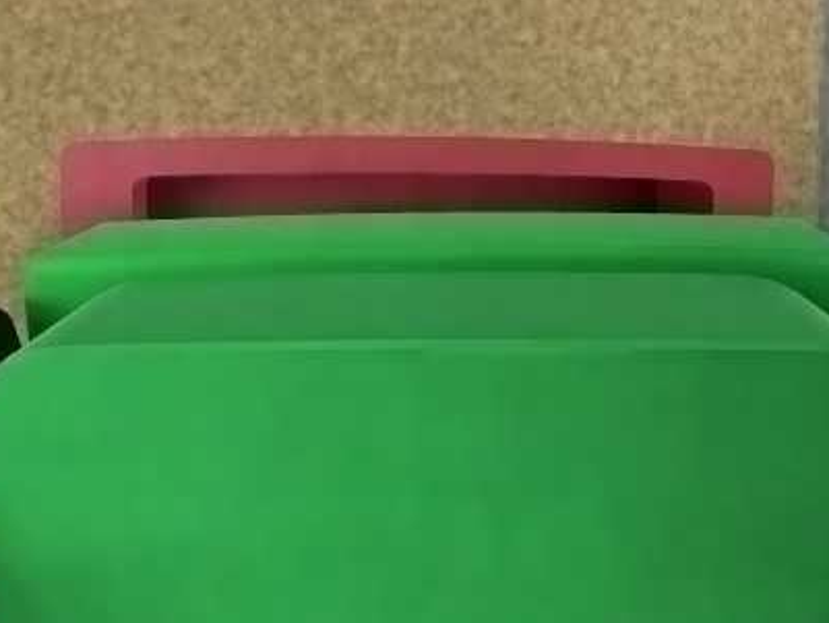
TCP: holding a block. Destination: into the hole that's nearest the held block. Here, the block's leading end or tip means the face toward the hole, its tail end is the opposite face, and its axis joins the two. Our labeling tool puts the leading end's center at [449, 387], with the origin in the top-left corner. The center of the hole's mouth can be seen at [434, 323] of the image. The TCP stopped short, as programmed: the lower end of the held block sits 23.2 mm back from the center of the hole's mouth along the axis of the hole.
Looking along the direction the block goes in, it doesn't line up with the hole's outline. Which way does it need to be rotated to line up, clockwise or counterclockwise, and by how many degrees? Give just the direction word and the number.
clockwise 2
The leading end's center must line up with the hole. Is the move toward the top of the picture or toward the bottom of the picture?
up
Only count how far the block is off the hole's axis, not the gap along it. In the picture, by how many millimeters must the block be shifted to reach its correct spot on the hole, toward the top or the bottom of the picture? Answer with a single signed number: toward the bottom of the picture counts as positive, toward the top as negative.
-2.0 mm
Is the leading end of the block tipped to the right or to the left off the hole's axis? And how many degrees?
11° right
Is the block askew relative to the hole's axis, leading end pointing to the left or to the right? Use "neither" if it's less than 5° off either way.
right
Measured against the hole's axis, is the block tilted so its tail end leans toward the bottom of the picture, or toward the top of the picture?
down
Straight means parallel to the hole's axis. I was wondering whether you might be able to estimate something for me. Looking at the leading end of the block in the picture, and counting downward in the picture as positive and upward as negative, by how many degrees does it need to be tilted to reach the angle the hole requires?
+4°
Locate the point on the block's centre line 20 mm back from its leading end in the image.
[446, 466]
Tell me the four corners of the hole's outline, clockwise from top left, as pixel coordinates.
[131, 176], [714, 181], [697, 458], [143, 477]
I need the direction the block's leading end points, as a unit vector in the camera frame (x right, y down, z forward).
[0.05, -0.34, 0.94]
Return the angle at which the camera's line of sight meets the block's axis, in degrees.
17
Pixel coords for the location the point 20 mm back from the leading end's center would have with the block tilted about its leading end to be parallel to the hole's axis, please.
[499, 447]
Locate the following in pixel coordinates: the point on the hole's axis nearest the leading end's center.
[477, 365]
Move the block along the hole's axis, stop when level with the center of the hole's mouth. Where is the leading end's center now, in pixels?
[410, 341]
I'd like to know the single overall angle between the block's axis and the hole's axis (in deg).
12
